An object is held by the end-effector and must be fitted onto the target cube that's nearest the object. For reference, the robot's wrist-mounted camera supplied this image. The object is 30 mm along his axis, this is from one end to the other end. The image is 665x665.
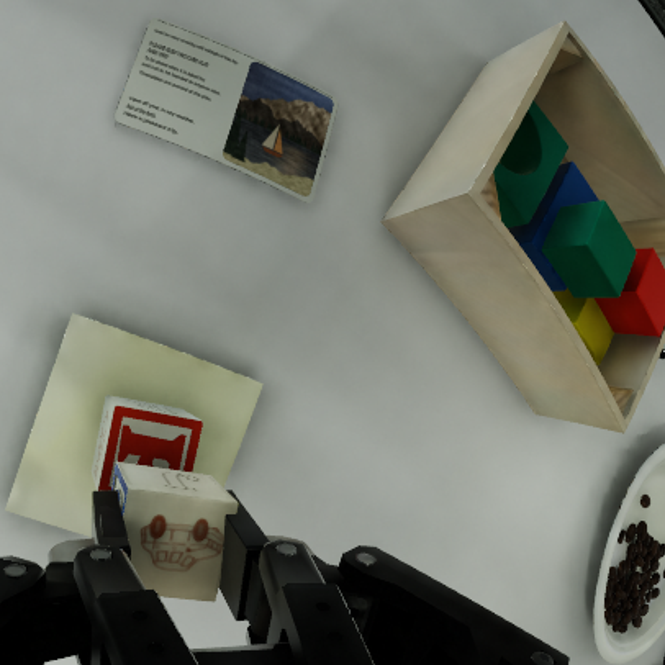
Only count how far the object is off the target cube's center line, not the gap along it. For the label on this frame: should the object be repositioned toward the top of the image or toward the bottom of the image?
Top
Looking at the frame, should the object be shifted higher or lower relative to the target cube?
Higher
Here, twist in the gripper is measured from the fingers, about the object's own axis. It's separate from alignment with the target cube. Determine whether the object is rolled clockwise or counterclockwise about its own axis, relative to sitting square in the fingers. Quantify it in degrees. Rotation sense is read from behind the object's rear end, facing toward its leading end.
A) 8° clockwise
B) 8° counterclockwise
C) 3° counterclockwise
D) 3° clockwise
A
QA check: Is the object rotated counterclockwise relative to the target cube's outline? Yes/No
Yes
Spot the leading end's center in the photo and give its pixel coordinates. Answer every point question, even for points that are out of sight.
(155, 512)
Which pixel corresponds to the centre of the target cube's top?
(150, 458)
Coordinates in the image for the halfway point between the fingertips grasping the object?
(160, 520)
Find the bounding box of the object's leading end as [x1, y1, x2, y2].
[101, 461, 210, 561]
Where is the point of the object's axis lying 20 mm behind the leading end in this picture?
(167, 533)
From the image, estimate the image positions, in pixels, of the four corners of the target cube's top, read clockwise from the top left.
(114, 403), (204, 420), (184, 509), (96, 495)
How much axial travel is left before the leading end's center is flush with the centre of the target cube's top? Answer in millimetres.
Hard to tell from nearly end-on: probably 0 to 19 mm. A look from the side would settle it.
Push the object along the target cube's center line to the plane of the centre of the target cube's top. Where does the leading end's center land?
(151, 506)
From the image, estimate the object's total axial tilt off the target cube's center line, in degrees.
2
